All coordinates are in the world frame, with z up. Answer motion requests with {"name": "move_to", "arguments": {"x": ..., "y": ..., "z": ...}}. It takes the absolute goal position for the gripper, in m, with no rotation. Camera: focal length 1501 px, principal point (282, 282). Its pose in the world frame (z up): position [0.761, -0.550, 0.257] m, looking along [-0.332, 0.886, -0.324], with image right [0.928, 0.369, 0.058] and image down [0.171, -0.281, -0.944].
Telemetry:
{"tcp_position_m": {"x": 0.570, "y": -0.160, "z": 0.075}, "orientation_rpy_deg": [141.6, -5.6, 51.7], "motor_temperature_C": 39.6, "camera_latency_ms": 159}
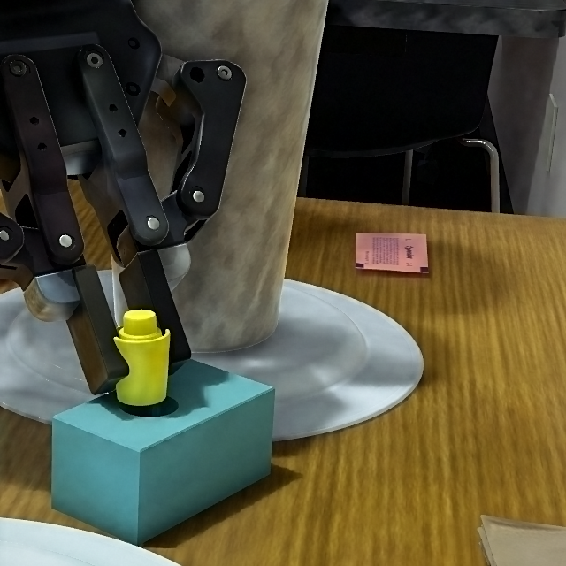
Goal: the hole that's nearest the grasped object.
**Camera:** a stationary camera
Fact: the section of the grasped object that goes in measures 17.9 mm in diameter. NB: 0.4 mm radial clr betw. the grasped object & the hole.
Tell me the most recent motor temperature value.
39.6 C
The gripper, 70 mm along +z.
{"name": "move_to", "arguments": {"x": 0.570, "y": -0.160, "z": 0.145}}
